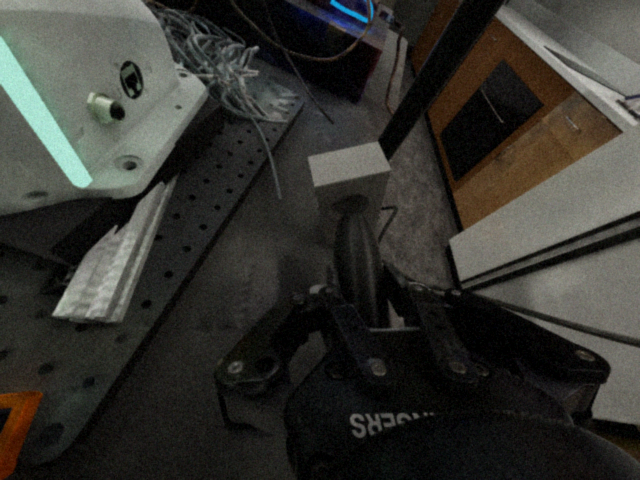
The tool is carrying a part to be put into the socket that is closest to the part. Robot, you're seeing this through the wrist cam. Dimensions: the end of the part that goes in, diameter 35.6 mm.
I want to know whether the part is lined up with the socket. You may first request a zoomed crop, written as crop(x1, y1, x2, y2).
crop(250, 130, 470, 350)
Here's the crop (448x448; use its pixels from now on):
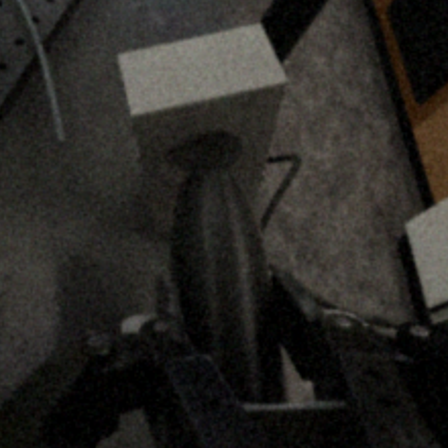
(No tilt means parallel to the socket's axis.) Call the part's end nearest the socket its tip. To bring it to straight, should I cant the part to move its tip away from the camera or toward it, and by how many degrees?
Tip away from the camera, 4°
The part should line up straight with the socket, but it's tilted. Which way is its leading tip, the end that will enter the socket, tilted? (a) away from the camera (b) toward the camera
b
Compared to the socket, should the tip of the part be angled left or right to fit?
Left.
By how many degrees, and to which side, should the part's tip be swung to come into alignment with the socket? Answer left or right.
10 degrees, left
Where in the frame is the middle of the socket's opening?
[202, 158]
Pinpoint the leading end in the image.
[208, 180]
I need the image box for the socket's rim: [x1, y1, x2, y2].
[160, 130, 243, 182]
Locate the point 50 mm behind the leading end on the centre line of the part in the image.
[220, 296]
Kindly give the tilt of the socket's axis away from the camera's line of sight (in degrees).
56 degrees
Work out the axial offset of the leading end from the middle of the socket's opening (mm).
11.8 mm
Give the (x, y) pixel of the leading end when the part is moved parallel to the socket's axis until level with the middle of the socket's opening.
[202, 158]
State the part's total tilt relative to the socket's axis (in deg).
11 degrees
